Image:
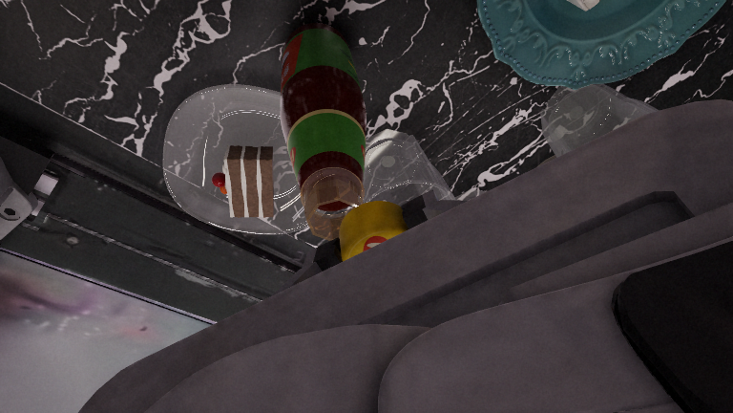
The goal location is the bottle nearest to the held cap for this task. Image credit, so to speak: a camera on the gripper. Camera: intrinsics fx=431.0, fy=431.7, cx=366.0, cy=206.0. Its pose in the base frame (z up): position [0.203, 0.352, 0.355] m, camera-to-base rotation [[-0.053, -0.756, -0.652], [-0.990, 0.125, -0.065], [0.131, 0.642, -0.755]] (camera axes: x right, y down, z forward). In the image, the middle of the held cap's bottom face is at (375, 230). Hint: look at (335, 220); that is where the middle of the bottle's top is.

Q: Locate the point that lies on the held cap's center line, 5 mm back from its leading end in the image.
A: (377, 238)
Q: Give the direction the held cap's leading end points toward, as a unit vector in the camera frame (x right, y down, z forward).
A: [-0.11, -0.58, 0.81]
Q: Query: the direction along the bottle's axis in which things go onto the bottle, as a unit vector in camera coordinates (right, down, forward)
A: [-0.13, -0.64, 0.76]
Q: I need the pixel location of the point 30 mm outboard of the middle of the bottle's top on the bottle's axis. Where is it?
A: (341, 272)
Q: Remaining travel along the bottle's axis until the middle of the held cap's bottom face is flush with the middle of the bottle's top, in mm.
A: 11 mm
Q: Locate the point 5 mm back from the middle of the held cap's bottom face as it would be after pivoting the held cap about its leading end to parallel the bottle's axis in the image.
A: (377, 238)
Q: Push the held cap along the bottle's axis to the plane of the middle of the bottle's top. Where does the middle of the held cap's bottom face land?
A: (372, 213)
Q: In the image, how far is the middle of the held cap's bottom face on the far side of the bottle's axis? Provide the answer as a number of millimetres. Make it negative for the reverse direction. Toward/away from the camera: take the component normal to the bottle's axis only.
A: -1
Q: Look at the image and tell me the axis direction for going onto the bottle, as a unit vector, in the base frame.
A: [0.00, 0.00, -1.00]
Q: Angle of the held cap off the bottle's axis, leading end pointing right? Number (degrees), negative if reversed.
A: 0
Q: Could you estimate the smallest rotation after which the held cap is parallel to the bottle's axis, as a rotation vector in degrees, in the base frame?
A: [1, -5, 0]
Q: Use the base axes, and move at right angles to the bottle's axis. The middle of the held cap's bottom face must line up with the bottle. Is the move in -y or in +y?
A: +y
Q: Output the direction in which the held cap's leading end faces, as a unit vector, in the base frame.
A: [-0.08, -0.01, -1.00]
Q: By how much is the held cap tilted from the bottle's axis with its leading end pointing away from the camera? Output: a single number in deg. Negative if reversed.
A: +5
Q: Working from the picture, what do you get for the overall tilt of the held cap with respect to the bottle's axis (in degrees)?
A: 5 deg
